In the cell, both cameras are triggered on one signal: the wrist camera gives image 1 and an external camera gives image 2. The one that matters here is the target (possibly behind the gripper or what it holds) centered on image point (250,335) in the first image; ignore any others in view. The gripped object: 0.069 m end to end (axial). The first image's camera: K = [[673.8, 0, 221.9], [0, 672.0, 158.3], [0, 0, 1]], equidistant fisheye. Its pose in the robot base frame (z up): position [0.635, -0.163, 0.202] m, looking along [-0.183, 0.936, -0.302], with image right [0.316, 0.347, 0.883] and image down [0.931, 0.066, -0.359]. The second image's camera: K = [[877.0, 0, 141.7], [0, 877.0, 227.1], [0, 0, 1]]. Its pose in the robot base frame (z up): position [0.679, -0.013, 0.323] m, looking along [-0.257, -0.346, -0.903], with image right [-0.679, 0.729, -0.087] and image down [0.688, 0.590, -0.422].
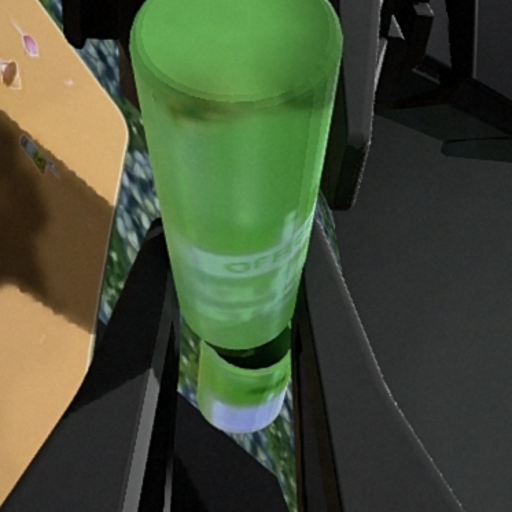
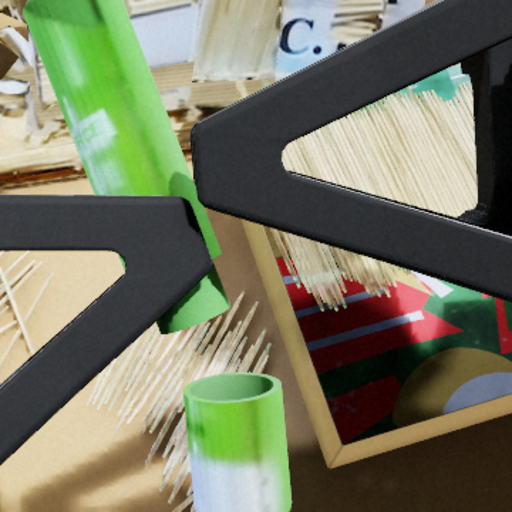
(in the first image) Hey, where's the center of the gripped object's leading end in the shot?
x=238, y=317

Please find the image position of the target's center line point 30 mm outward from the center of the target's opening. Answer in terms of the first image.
x=269, y=226

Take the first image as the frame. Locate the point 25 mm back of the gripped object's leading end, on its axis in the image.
x=237, y=252

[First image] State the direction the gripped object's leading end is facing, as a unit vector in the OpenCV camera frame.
[0.02, 0.57, 0.82]

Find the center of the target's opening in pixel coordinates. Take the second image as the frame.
x=231, y=387

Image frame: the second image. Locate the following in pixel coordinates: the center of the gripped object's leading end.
x=195, y=319

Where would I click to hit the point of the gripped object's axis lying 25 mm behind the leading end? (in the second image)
x=148, y=200

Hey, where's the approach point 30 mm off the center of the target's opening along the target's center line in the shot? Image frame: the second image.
x=216, y=233

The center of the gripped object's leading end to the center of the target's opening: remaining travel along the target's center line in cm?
1.30 cm

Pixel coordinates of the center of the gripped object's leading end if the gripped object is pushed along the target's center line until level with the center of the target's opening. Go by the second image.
x=202, y=384

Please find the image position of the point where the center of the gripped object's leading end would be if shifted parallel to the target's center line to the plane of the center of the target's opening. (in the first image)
x=232, y=358

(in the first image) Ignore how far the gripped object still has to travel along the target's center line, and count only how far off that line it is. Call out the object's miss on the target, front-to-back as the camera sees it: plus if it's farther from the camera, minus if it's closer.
-6.0 mm

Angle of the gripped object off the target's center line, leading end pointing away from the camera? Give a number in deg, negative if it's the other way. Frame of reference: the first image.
16

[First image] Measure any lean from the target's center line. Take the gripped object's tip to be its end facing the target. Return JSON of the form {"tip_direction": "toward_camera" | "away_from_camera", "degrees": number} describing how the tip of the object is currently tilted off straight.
{"tip_direction": "away_from_camera", "degrees": 16}

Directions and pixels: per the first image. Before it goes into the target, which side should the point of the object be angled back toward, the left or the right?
It should be angled back toward the left.

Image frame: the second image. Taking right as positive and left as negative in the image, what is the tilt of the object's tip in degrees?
16°

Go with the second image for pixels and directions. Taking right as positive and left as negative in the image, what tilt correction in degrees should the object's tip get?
-16°

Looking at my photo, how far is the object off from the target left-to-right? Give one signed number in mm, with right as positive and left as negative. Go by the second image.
-5.6 mm

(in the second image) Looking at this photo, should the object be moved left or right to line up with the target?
It should be moved right.
